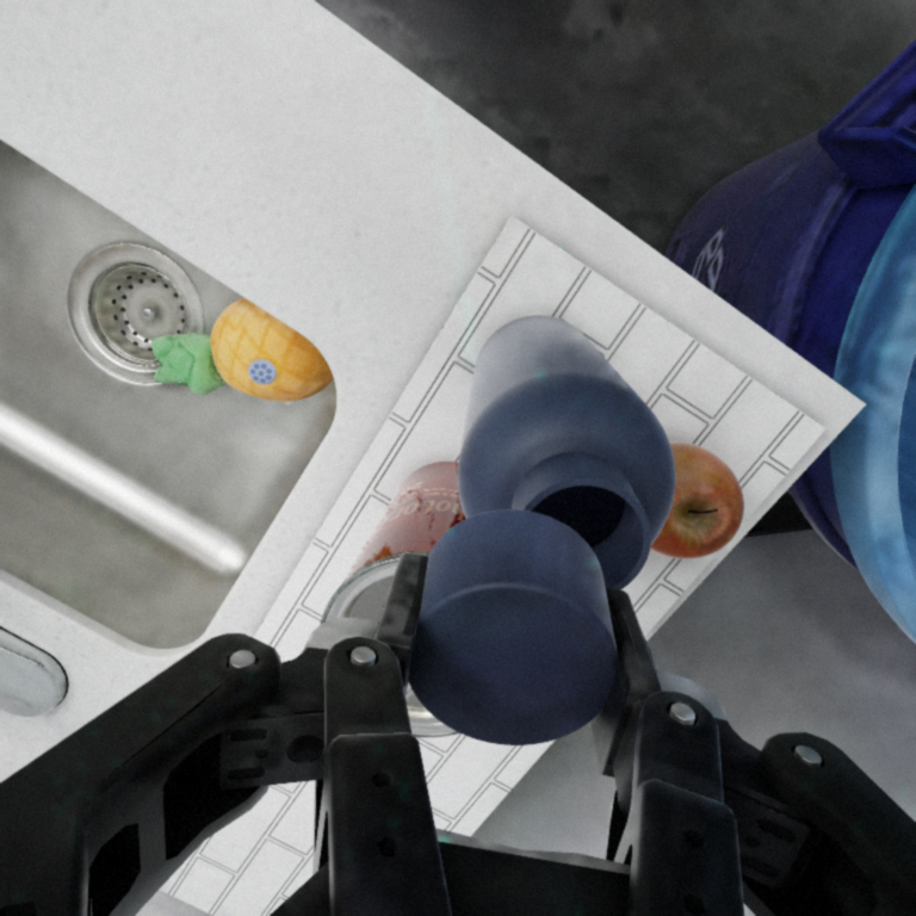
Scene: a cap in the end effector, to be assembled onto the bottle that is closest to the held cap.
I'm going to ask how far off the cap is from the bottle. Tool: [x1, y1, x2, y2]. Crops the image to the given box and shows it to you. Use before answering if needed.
[340, 310, 750, 720]
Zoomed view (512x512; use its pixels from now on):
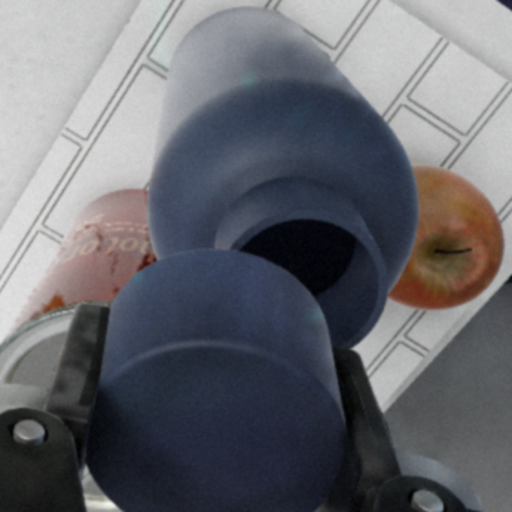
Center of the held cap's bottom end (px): (214, 343)
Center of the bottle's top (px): (301, 289)
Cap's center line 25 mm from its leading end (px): (212, 437)
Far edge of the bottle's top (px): (312, 363)
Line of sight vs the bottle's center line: 27°
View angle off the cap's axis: 37°
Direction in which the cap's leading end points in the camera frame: [0.09, -0.43, 0.90]
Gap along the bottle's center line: 22.7 mm
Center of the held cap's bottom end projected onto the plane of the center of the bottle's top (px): (212, 289)
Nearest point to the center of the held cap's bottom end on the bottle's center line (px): (316, 343)
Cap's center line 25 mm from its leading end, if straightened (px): (218, 423)
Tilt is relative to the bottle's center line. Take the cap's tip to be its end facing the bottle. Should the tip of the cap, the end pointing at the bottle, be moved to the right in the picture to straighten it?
No
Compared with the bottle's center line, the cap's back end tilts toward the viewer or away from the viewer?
Away
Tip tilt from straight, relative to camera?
6° toward the camera.
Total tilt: 7°
